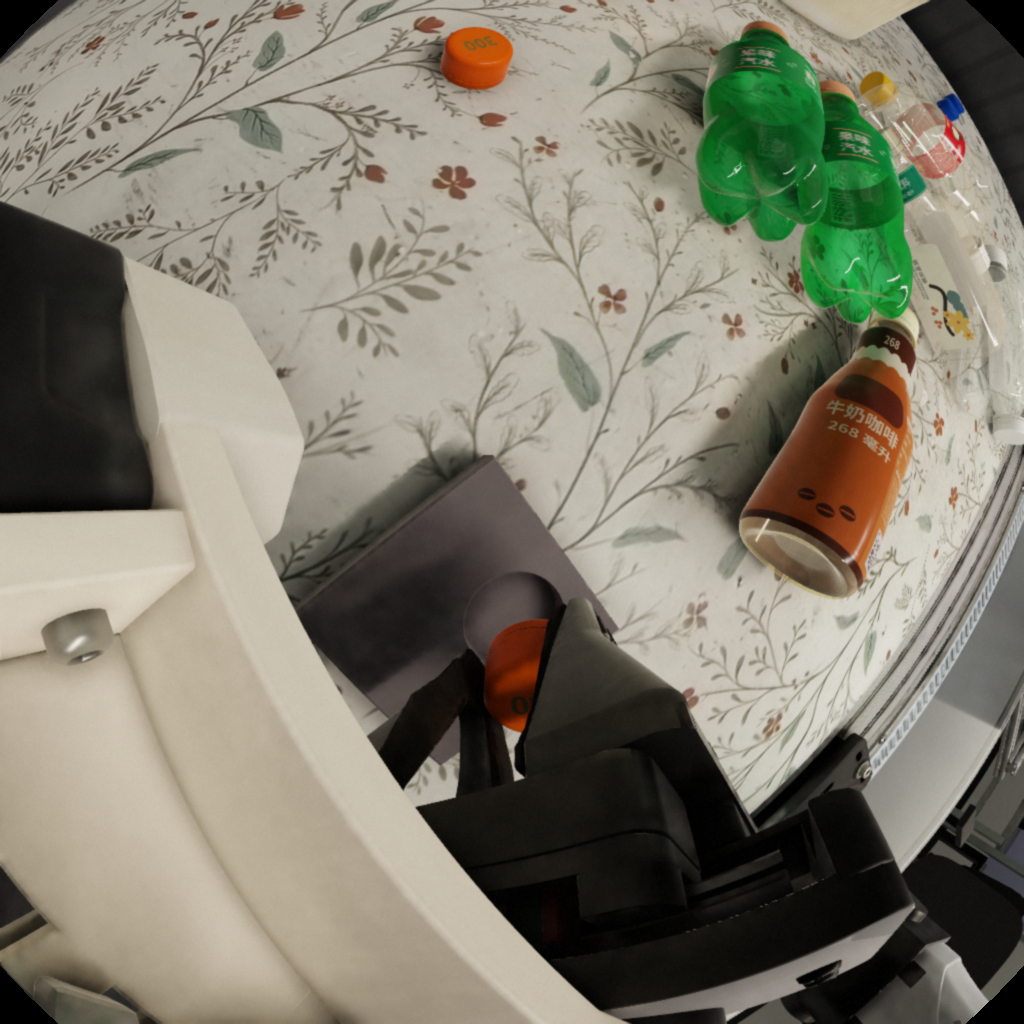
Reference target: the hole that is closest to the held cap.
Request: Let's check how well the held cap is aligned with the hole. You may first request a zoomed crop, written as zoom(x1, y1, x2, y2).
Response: zoom(420, 540, 620, 740)
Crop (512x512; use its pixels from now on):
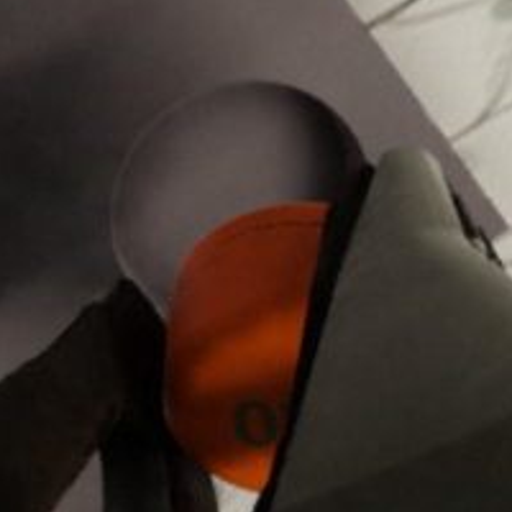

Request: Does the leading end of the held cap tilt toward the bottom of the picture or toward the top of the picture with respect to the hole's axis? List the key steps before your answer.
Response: Leading end at [302, 307]
10 mm back along its center line: [304, 367]
If it were straight, that would be at [328, 345]
The difference has a component of 22.2 px toward the bottom of the picture
At about 8.16 px/mm, that's 22.2 / 8.16 = 2.7 mm
Its tail end leans asin(2.7 / 10) = 16° that way, so its leading end points toward the top of the picture
Answer: Up

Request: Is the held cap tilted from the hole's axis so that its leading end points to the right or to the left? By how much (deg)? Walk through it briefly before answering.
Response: Leading end at [302, 307]
10 mm back along its center line: [304, 367]
If it were straight, that would be at [328, 345]
The difference has a component of 22.2 px to the left
At about 9.03 px/mm, that's 22.2 / 9.03 = 2.5 mm
Its tail end leans asin(2.5 / 10) = 14° that way, so its leading end points to the right
Answer: Right, 14 deg

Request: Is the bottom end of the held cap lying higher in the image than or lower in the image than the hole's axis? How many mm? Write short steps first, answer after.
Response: Leading end at [302, 307], hole at [243, 210]
Gap along the axis ≈ 27.4 mm
Pushed straight in, it lands at [246, 225]
Its miss has a component of 14.8 px toward the bottom of the picture
Scale that way ≈ 6.9 px/mm
Offset = 14.8 / 6.9 = 2.1 mm
Answer: Lower, 2.1 mm
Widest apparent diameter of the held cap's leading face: 264 px
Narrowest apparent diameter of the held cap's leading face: 198 px
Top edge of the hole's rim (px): [244, 80]
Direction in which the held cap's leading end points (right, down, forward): [0.03, -0.39, 0.92]
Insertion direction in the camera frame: [-0.23, -0.12, 0.97]
